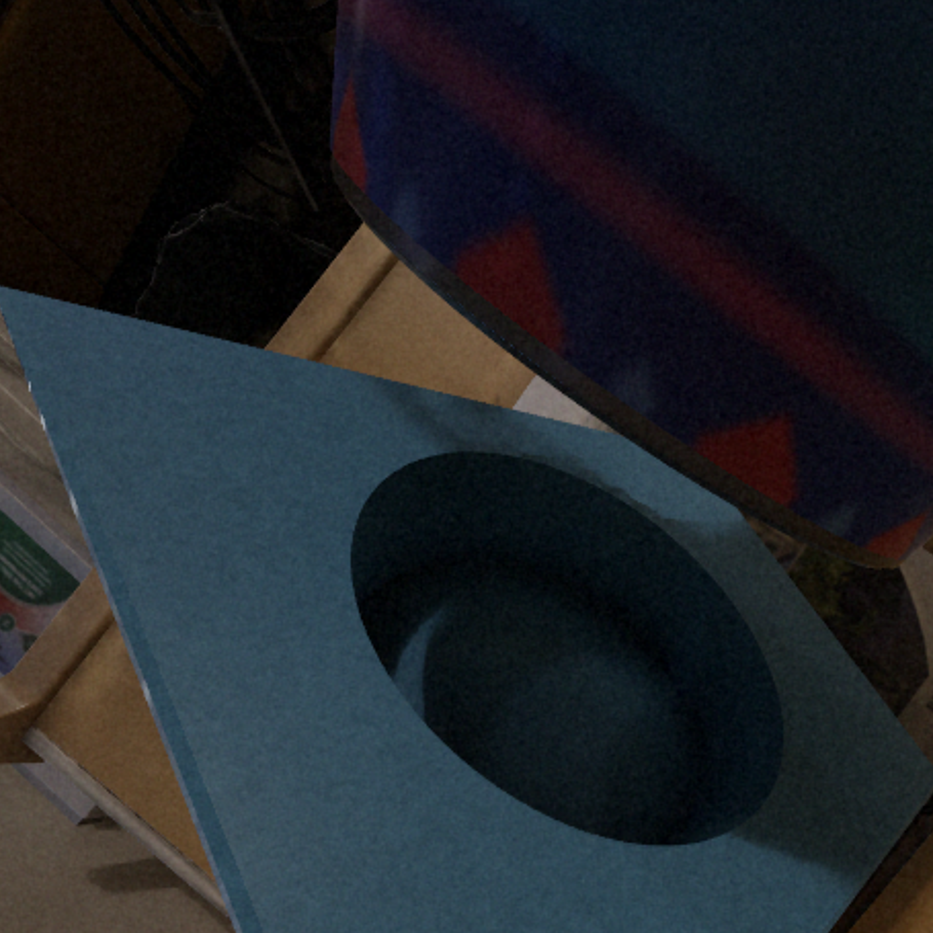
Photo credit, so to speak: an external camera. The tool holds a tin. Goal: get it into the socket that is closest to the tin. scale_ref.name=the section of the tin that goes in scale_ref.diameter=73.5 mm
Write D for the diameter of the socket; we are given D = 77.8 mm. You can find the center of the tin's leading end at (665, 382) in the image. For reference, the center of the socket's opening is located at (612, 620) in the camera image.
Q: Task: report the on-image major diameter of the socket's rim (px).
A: 498 px
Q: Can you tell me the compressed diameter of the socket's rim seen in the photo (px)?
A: 303 px
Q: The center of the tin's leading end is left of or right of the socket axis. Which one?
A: left
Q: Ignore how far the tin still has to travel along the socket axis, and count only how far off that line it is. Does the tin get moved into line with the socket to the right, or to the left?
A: right
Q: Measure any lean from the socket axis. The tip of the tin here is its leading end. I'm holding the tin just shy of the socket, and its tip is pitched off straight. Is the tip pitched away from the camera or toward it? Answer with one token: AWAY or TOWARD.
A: TOWARD
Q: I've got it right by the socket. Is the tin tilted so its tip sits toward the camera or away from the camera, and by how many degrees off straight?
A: Tip toward the camera, 6.7°
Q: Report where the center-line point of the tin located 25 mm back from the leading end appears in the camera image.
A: (814, 81)
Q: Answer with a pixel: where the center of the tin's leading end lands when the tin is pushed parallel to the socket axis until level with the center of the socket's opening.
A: (562, 560)
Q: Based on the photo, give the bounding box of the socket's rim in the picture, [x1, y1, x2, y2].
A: [353, 452, 782, 845]
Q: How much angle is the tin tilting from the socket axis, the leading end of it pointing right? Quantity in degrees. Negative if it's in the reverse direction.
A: 4.7
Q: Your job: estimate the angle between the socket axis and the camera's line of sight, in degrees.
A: 55.2 degrees
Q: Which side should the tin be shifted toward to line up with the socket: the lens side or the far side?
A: the lens side
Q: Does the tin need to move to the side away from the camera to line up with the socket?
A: No
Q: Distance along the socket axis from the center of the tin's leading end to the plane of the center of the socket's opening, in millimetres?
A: 29.4 mm
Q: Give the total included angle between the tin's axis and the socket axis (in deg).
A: 8.2 degrees
